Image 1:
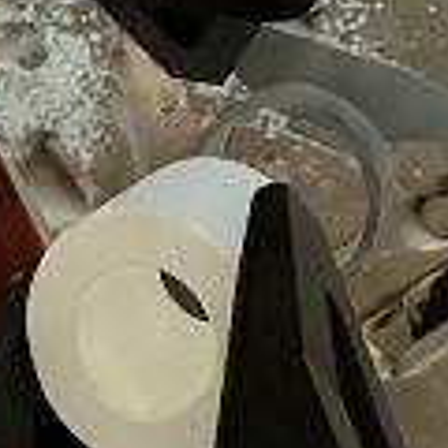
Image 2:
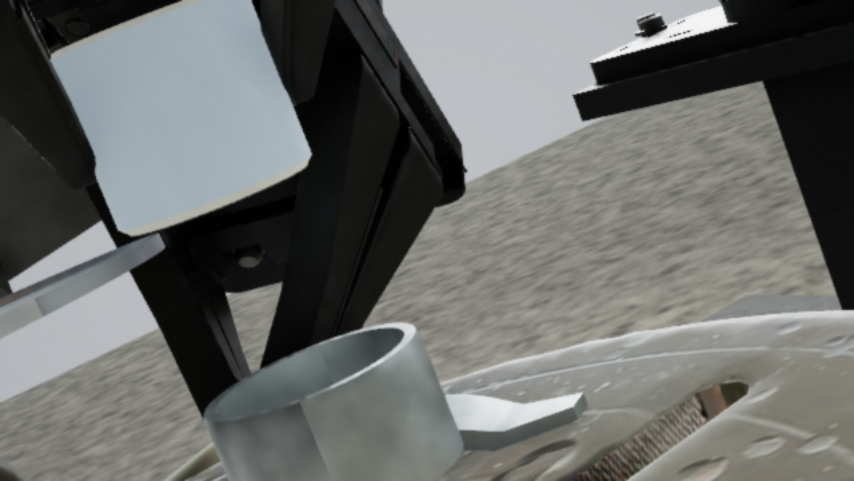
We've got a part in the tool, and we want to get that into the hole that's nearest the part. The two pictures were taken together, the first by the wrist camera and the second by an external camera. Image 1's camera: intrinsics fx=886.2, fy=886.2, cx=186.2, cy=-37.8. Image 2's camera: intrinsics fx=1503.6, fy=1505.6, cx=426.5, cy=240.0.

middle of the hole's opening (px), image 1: (278, 197)
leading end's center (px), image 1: (215, 262)
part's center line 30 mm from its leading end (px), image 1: (148, 335)
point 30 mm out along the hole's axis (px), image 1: (236, 243)
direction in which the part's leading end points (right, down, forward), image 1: [0.32, 0.00, 0.95]
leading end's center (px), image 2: (219, 200)
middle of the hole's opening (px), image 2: (310, 370)
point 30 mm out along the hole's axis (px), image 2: (243, 209)
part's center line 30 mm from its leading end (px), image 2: (150, 31)
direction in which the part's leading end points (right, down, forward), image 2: [0.36, 0.92, 0.16]
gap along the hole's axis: 33.2 mm
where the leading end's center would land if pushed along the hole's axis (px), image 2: (293, 379)
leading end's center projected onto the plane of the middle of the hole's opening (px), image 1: (265, 208)
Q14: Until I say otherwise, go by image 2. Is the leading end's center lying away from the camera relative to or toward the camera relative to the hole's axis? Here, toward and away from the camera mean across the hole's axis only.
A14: toward
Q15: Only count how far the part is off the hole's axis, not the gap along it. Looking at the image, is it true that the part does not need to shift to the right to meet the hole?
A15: No
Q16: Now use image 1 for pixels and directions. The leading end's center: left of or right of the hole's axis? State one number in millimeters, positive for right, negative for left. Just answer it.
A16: -2.6
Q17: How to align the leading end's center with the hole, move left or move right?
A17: right
